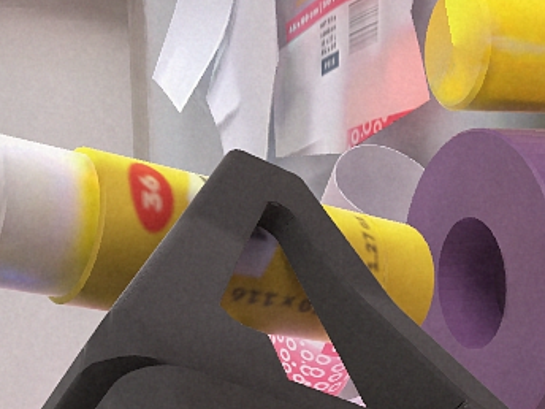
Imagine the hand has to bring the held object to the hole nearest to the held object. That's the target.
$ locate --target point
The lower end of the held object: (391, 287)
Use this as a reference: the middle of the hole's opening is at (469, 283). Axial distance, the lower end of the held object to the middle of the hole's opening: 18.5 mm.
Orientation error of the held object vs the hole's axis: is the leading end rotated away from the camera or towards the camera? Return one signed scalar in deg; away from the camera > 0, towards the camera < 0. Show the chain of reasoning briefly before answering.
If it were straight, the held object would be seen about 64° from end-on
It's seen about 49° from end-on
Its tail end leans 64 - 49 = 15° towards the camera, so its leading end points away from the camera
Answer: 15

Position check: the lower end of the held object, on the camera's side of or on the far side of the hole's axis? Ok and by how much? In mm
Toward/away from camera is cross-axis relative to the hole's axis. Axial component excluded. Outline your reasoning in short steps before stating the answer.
Leading end at (391, 287), hole at (469, 283)
Gap along the axis ≈ 18.5 mm
Pushed straight in, it lands at (475, 283)
Its miss has a component of 5.5 px towards the camera
Scale that way ≈ 2.61 px/mm
Offset = 5.5 / 2.61 = 2.1 mm
Answer: camera's side, 2.1 mm

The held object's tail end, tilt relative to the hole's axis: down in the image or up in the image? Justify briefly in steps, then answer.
Leading end at (391, 287)
50 mm back along its center line: (167, 244)
If it were straight, that would be at (137, 297)
The difference has a component of 50.2 px up in the image
At about 5.83 px/mm, that's 50.2 / 5.83 = 8.6 mm
Its tail end leans asin(8.6 / 50) = 10° that way, so its leading end points down in the image
Answer: up
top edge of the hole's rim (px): (467, 216)
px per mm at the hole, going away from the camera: 2.6
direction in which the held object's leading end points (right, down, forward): [0.81, 0.14, 0.56]
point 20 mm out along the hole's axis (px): (380, 287)
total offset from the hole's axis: 2.1 mm
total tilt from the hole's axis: 18 degrees
